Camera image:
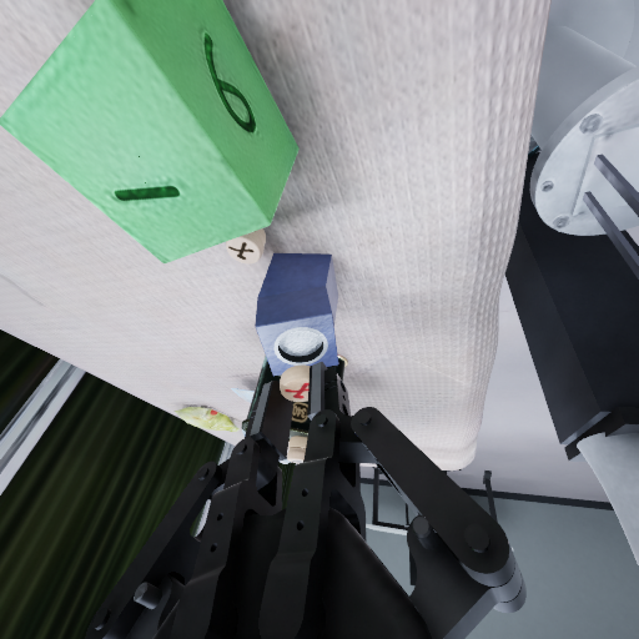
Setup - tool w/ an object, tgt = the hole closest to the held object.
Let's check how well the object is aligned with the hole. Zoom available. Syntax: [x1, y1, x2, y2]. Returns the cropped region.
[240, 280, 370, 410]
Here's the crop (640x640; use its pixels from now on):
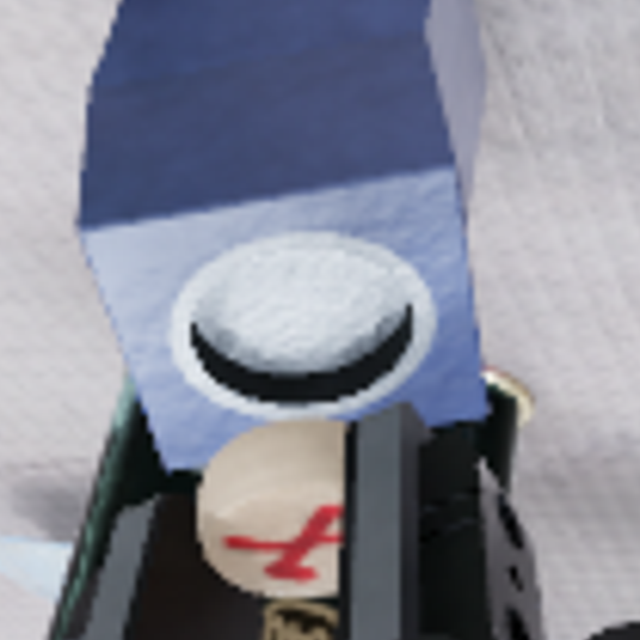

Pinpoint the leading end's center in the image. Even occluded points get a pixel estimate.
(302, 473)

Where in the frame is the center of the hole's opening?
(303, 331)

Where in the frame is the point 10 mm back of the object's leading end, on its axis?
(307, 545)

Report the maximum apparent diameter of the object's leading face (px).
200

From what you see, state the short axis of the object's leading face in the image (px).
118

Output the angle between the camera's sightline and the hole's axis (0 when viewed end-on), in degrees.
45

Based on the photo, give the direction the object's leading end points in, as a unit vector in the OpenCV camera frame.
[-0.11, -0.68, 0.73]

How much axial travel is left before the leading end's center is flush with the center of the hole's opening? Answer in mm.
20.3 mm

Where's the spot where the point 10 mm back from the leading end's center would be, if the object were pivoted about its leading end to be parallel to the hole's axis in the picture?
(307, 543)

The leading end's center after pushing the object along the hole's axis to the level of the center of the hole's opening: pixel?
(292, 351)

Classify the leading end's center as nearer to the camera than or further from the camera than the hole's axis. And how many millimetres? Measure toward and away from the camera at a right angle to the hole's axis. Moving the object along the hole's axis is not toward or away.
3.4 mm further

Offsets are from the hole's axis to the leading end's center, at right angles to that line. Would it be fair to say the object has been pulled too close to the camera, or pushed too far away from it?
pushed

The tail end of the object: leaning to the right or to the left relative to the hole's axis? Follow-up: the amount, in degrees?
0°

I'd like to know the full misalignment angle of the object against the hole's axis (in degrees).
3
